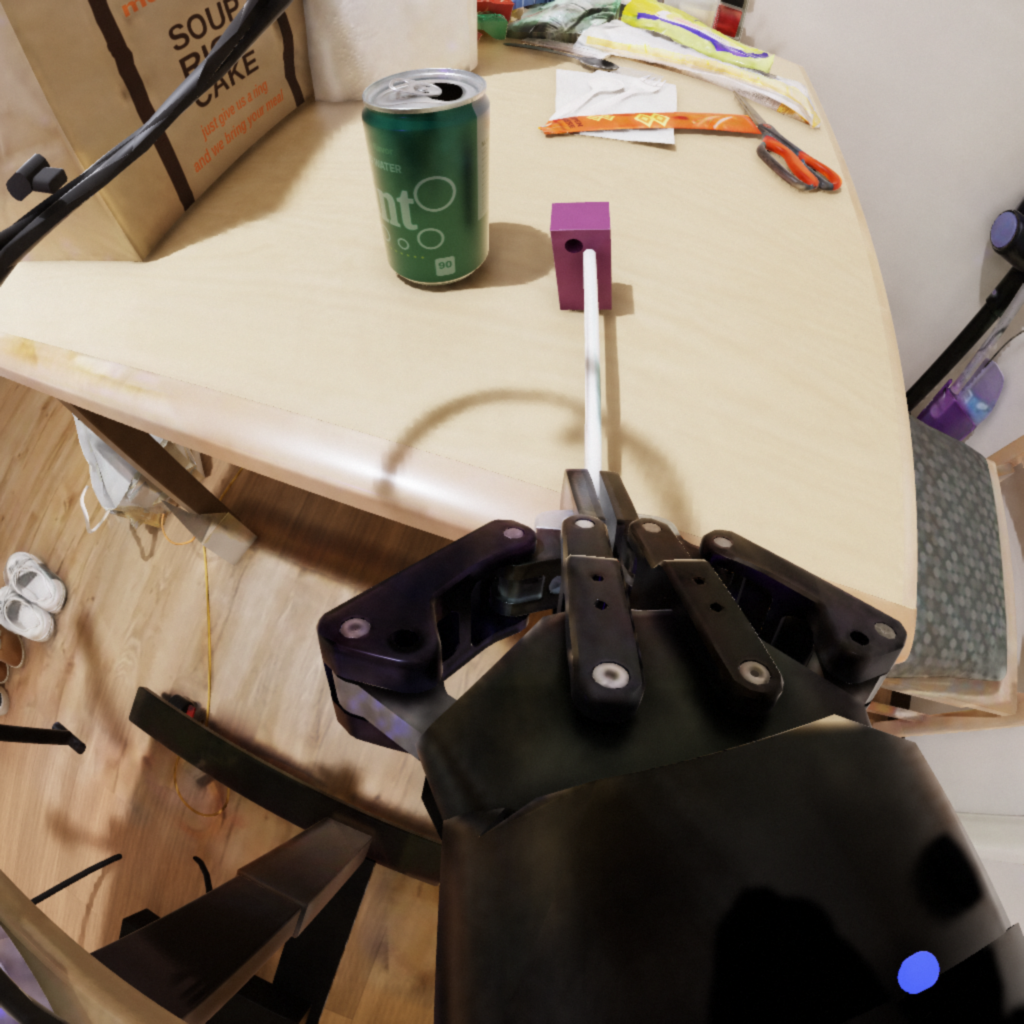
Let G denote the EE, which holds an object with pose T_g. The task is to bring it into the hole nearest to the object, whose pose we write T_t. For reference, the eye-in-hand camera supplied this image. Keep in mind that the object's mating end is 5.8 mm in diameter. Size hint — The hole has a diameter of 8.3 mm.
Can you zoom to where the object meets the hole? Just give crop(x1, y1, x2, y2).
crop(550, 220, 650, 320)
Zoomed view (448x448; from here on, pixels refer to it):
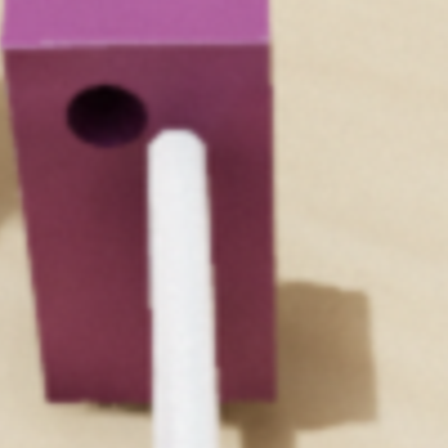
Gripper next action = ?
Move the object 7.1 mm left and 3.2 mm toward the camera. Then slide it straight in.
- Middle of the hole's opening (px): (106, 116)
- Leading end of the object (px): (176, 152)
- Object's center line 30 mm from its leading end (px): (184, 349)
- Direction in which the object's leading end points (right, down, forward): [0.07, -0.92, 0.38]
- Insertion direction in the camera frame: [0.09, -0.92, 0.38]
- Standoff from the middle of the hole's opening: 1.6 mm
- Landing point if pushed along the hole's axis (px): (176, 142)
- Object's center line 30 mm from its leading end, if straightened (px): (177, 349)
